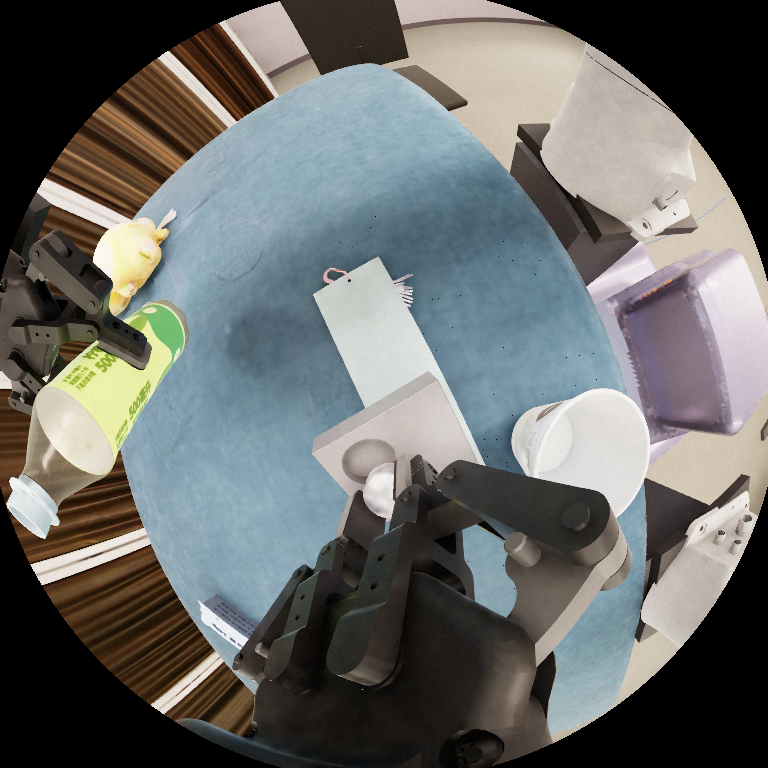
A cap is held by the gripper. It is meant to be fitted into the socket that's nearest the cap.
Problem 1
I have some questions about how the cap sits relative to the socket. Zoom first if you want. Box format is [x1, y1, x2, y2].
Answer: [320, 370, 470, 520]
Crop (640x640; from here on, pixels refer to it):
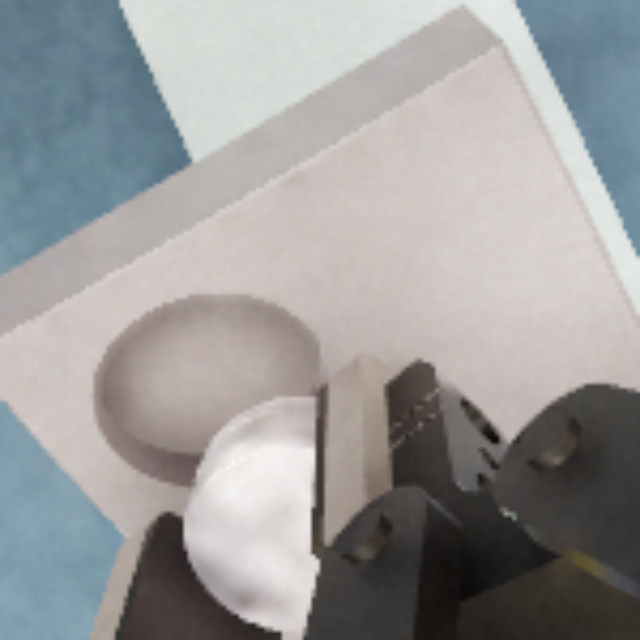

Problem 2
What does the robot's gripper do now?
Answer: Tilt the cap's tail end 14.0 degrees right and 16.2 degrees to the far side, pivoting on its leading end. Shift the cap 8.7 mm left and 11.4 mm to the near side. Then guide it straight in.

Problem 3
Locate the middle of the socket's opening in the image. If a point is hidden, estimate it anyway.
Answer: [212, 396]

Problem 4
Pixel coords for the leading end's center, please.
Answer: [308, 496]

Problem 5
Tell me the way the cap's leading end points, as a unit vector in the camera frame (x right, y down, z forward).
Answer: [0.14, -0.11, 0.98]

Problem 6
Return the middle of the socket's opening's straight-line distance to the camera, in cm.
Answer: 14.9 cm

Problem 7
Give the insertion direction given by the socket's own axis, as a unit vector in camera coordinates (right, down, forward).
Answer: [-0.15, -0.32, 0.93]

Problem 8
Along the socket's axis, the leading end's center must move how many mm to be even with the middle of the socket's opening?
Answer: 10.1 mm

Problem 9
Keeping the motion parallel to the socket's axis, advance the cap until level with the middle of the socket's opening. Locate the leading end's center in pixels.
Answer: [294, 448]
